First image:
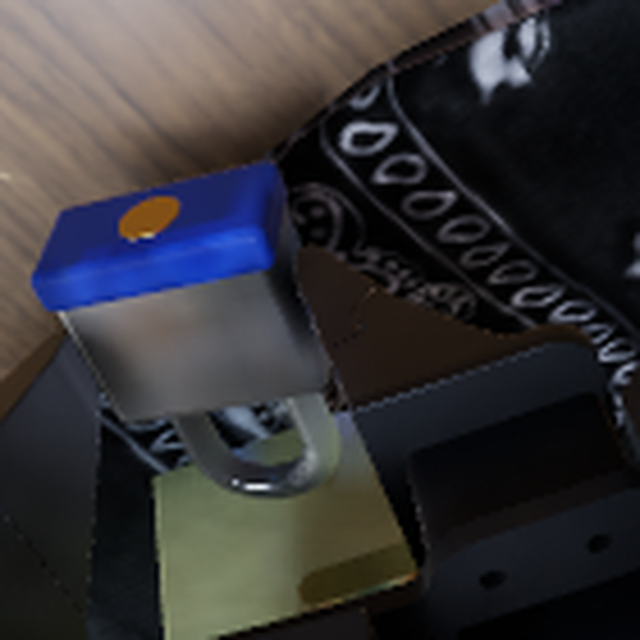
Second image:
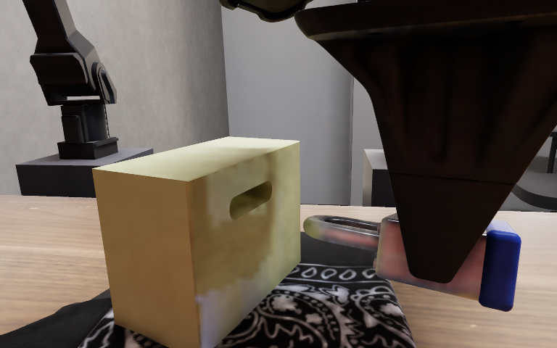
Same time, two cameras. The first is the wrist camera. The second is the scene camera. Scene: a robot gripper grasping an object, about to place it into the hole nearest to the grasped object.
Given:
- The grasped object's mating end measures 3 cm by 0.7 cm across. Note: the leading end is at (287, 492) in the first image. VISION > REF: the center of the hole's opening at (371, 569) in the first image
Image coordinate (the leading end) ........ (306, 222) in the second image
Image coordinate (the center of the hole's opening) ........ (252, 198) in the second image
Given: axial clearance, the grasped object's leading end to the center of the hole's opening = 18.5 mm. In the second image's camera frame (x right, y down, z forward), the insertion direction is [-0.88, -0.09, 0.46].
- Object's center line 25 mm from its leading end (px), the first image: (244, 407)
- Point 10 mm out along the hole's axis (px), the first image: (357, 540)
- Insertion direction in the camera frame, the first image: [0.37, 0.78, 0.50]
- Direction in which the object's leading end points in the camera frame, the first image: [0.35, 0.79, 0.49]
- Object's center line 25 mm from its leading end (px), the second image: (367, 234)
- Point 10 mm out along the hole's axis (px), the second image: (275, 202)
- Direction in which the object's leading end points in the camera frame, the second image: [-0.88, -0.11, 0.47]
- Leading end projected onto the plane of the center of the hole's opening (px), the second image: (266, 216)
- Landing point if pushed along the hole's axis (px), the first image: (317, 546)
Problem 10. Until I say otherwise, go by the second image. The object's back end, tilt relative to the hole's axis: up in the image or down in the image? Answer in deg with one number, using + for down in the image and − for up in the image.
1
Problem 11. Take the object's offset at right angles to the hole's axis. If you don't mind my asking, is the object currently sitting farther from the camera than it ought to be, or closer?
farther
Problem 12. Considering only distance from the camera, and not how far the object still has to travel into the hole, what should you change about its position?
Move it closer to the camera
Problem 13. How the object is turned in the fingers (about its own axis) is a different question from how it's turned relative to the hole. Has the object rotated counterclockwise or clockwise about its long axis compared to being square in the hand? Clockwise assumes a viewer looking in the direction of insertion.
Clockwise
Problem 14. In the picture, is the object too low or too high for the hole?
It's too low in the picture.
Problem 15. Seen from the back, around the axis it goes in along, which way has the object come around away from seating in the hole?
Clockwise
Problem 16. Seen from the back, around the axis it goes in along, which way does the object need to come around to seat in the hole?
Counterclockwise
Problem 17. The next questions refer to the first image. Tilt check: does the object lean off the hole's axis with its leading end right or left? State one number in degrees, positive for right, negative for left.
-1
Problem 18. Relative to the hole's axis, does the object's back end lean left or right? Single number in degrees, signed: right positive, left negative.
1
